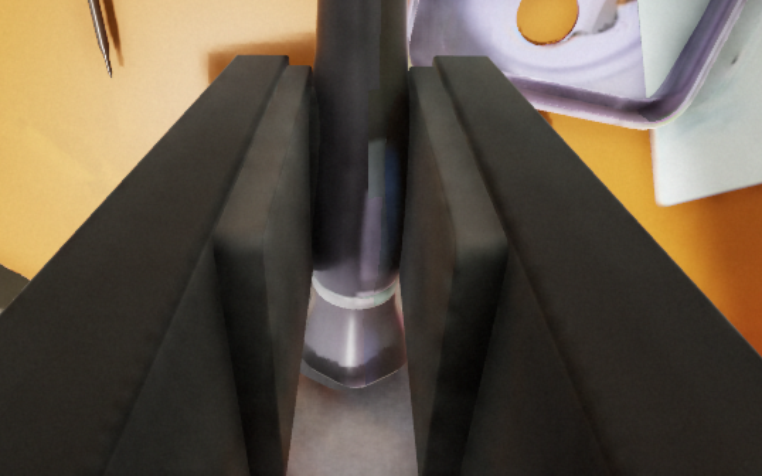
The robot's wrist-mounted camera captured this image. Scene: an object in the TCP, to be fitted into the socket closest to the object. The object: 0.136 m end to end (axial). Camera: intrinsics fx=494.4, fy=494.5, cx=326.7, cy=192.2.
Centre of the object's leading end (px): [353, 346]
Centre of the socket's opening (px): [342, 345]
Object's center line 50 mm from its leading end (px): [361, 38]
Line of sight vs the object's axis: 40.8°
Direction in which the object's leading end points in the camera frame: [0.01, 0.85, 0.53]
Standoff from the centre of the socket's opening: 5.4 mm
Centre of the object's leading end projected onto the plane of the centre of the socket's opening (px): [353, 369]
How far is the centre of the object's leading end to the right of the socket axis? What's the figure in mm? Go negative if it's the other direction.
1.9
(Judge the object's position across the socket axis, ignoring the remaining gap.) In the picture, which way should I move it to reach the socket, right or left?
left
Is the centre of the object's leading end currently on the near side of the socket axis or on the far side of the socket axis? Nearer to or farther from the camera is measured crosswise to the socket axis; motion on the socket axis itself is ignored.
Near side
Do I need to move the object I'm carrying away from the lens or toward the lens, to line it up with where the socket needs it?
I need to move it away from the lens.
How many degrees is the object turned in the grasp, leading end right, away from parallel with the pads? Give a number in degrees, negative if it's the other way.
0.0
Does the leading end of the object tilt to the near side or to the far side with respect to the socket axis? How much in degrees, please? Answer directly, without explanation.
Far side, 3.9°
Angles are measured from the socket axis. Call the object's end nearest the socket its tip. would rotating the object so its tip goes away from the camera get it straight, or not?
no
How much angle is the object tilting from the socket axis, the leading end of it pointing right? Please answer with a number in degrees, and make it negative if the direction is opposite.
0.2
